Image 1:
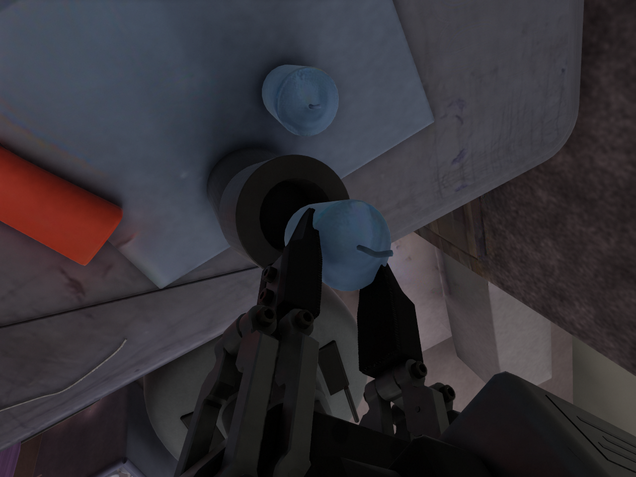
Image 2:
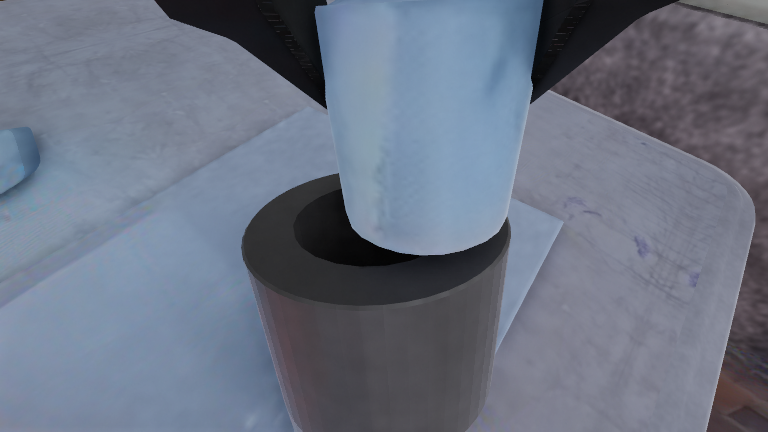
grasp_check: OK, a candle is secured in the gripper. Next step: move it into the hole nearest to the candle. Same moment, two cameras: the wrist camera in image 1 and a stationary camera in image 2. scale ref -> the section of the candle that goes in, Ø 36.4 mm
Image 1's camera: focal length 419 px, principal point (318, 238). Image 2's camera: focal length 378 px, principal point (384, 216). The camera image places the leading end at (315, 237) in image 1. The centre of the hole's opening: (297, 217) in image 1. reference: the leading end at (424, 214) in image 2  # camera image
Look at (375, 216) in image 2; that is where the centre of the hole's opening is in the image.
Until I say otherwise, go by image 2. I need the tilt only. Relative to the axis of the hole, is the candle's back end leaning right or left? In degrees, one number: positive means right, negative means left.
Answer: 0
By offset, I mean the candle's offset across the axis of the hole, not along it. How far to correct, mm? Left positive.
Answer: 11 mm
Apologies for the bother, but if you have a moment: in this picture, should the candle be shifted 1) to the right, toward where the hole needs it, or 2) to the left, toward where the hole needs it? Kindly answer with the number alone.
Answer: 2
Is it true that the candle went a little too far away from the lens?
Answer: No
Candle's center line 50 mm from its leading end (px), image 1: (363, 248)
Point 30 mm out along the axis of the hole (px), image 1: (320, 220)
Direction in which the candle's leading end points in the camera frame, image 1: [-0.39, -0.09, 0.92]
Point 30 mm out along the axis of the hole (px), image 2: (366, 85)
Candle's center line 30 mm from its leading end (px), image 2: (425, 67)
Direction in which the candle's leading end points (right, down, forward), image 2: [0.05, 0.87, 0.49]
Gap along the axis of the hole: 4 mm
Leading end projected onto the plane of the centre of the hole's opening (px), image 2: (424, 228)
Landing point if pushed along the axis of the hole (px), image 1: (312, 236)
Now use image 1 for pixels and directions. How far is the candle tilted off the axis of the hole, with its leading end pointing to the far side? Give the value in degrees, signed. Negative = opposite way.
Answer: 0
